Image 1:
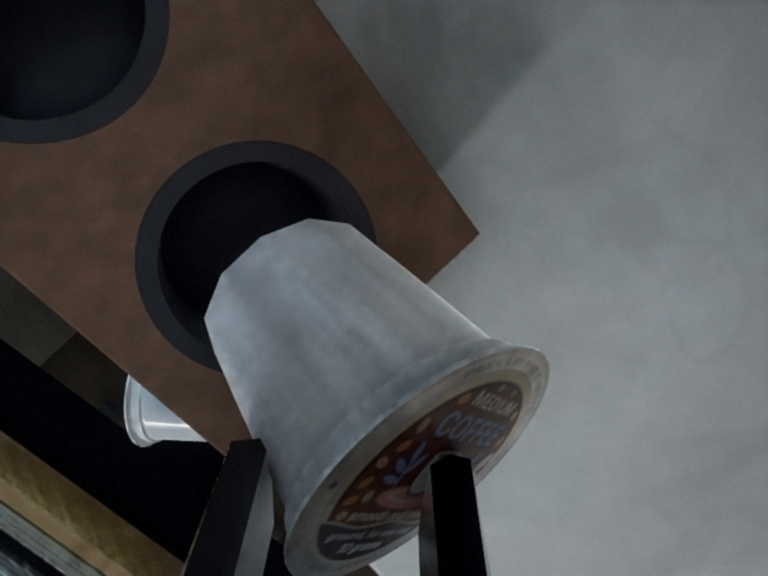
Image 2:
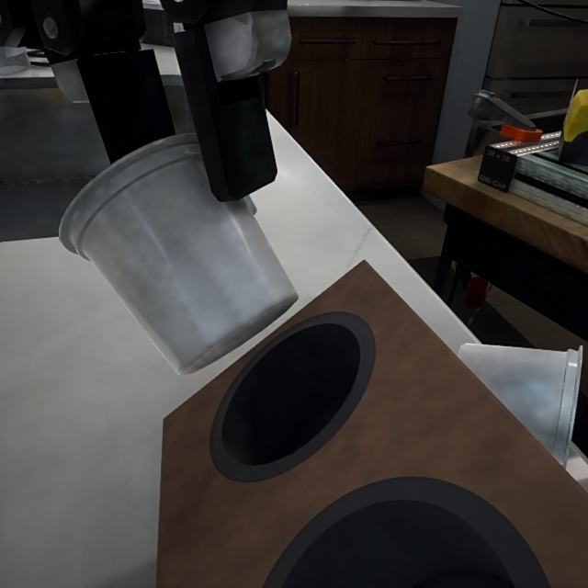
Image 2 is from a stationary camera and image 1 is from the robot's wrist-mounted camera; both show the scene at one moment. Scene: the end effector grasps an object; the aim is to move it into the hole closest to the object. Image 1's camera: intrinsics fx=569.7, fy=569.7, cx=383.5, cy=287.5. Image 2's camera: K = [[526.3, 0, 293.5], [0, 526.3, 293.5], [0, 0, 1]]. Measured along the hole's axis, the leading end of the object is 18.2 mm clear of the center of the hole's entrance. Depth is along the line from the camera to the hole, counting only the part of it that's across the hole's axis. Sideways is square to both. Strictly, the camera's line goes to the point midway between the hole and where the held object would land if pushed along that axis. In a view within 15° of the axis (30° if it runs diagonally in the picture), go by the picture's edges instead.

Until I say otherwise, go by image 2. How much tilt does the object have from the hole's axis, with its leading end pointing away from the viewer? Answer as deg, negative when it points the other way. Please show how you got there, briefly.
If it were straight, the object would be seen about 65° from end-on
It's seen about 97° from end-on
Its rear end leans 97 - 65 = 32° away from the viewer, so its leading end points toward the viewer
Final answer: -32
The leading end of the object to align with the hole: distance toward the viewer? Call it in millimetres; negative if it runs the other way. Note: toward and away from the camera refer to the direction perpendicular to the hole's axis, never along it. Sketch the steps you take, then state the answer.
Image 2: leading end at (242, 336), hole at (287, 388)
Image 1: leading end at (292, 294), hole at (264, 263)
Let g be the gap along the axis, d the offset away from image 2's camera, and s the offset to the right in image 2
s ≈ 1.1 mm
In image 2 it looks 17.6 mm out along the axis: 0.85 g + 0.53 d = 17.6
In image 1 it looks 8.3 mm out along the axis: 0.22 g + 0.93 d + 0.29 s = 8.3
Solving: g = 18.0 mm, d = 4.3 mm
Final answer: 4.3
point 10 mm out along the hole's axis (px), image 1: (271, 271)
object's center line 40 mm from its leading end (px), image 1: (409, 443)
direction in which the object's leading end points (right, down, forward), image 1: [-0.57, -0.60, 0.57]
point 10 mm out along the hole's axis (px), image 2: (264, 364)
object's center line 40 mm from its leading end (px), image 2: (159, 213)
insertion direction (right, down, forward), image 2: [0.60, 0.68, 0.43]
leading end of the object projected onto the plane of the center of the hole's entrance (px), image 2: (284, 379)
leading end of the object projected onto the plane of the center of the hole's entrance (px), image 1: (277, 277)
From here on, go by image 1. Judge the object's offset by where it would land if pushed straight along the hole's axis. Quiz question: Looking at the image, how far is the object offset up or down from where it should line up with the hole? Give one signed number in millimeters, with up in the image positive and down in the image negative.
-3.4 mm
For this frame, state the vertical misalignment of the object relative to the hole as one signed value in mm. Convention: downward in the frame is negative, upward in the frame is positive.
-3.4 mm
